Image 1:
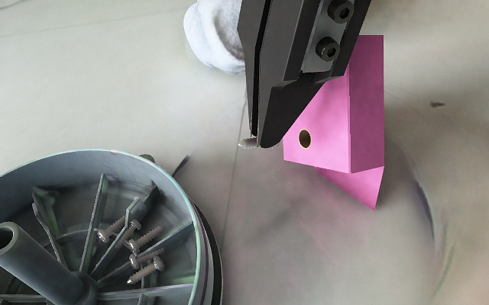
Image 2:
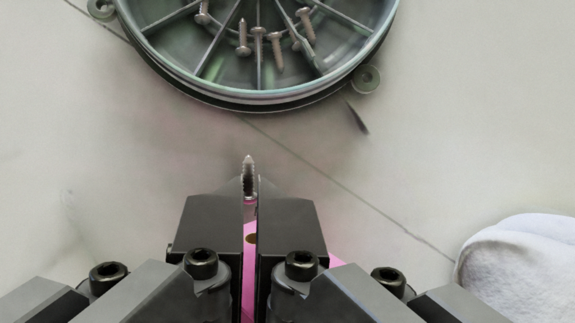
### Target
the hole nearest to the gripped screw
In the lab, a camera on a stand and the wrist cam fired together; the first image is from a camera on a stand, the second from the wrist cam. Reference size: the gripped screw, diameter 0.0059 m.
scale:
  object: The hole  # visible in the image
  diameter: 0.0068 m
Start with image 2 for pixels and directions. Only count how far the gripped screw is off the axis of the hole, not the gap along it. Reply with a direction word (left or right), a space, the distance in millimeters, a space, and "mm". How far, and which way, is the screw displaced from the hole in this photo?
left 2.0 mm
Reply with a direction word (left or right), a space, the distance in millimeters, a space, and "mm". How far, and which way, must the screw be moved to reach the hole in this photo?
right 2.0 mm
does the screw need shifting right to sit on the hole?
yes
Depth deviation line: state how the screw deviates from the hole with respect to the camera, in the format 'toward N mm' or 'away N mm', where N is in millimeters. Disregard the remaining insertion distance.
toward 4.1 mm
